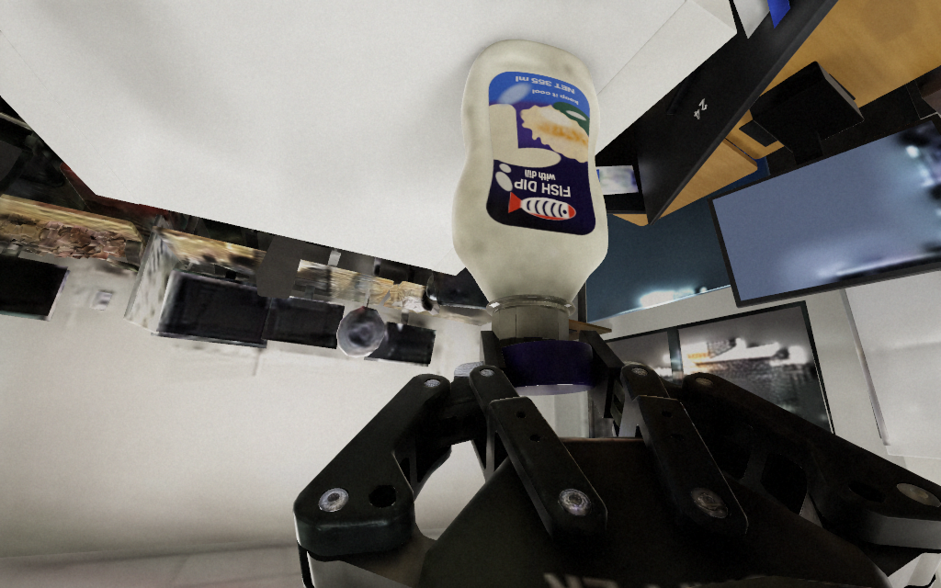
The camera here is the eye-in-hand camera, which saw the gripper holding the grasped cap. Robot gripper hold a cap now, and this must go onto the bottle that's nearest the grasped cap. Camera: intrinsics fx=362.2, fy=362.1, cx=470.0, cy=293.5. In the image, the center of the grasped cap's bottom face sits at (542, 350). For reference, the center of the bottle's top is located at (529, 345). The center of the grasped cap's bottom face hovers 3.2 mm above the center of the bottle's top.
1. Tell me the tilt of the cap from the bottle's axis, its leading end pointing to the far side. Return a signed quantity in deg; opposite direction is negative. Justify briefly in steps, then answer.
If it were straight, the cap would be seen about 79° from end-on
It's seen about 78° from end-on
Its rear end leans 79 - 78 = 1° to the near side, so its leading end points to the far side
Answer: 1
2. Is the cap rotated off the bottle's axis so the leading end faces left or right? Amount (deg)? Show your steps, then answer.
Leading end at (542, 350)
10 mm back along its center line: (544, 373)
If it were straight, that would be at (542, 374)
The difference has a component of 2.0 px right
At about 2.42 px/mm, that's 2.0 / 2.42 = 0.8 mm
Its rear end leans asin(0.8 / 10) = 5° that way, so its leading end points left
Answer: 5° left
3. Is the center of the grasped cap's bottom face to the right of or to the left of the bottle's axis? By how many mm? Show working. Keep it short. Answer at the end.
Leading end at (542, 350), bottle at (529, 345)
Gap along the axis ≈ 3.2 mm
Pushed straight on, it lands at (542, 343)
Its miss has a component of 12.3 px right
Scale that way ≈ 2.29 px/mm
Offset = 12.3 / 2.29 = 5.4 mm
Answer: 5.4 mm right
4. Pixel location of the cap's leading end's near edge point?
(543, 338)
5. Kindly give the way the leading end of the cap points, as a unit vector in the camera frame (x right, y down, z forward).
[-0.01, -0.93, 0.36]
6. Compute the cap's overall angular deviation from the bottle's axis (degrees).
5
